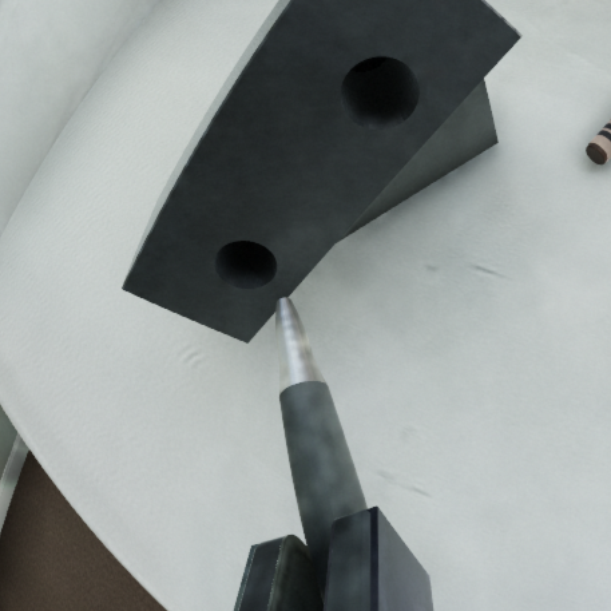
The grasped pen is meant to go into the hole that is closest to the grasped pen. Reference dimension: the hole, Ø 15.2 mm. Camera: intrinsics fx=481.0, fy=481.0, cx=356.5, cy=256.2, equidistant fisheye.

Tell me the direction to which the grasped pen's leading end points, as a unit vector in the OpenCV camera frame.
[-0.26, -0.72, 0.65]
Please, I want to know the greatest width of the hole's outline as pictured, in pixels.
63 px
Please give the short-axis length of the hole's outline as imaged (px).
47 px
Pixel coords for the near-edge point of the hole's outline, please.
(247, 240)
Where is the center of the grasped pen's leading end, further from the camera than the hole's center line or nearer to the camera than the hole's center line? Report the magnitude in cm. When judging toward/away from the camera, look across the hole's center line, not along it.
further, 0.10 cm
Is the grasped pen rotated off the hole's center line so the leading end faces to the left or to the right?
left
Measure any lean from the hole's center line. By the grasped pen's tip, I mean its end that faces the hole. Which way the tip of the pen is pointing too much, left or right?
It points too much to the left.
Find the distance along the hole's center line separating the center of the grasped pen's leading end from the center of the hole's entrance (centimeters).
0.98 cm
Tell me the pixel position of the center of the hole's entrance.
(245, 265)
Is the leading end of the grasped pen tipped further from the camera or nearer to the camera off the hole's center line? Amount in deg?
nearer, 5°
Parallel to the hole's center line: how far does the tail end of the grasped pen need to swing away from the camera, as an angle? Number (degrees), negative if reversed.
-5
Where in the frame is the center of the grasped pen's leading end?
(283, 301)
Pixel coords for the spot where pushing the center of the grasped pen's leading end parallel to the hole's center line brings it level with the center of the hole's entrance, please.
(285, 272)
